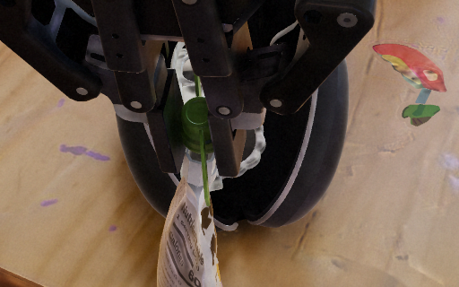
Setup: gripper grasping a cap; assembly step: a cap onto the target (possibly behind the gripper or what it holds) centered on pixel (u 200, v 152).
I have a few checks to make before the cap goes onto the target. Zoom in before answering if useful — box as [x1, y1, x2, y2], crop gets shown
[110, 50, 260, 200]
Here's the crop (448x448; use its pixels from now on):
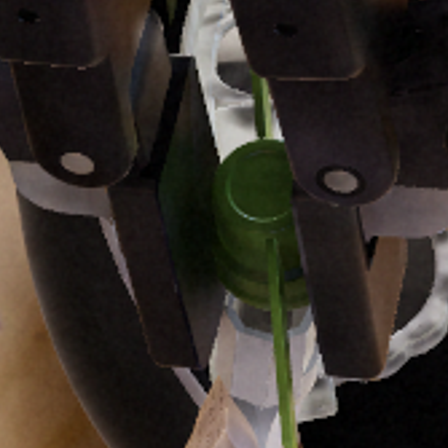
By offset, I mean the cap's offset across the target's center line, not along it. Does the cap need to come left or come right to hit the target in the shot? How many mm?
Left, 0.7 mm
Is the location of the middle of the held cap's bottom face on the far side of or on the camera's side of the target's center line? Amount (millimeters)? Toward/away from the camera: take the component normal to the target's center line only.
0.4 mm to the far side
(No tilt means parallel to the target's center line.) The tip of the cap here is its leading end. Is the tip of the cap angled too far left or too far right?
Too far right
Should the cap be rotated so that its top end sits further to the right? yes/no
yes
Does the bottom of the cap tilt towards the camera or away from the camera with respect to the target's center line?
Away
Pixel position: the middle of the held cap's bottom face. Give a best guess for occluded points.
[282, 245]
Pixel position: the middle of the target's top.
[270, 306]
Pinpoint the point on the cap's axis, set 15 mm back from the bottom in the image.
[270, 201]
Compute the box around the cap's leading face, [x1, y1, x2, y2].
[210, 178, 353, 312]
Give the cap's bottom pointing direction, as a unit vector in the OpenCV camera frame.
[0.07, 0.35, 0.93]
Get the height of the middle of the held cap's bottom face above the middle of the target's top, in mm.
10.8
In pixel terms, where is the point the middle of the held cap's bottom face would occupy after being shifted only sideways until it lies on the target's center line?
[276, 246]
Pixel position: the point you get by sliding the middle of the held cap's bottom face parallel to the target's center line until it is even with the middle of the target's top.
[275, 304]
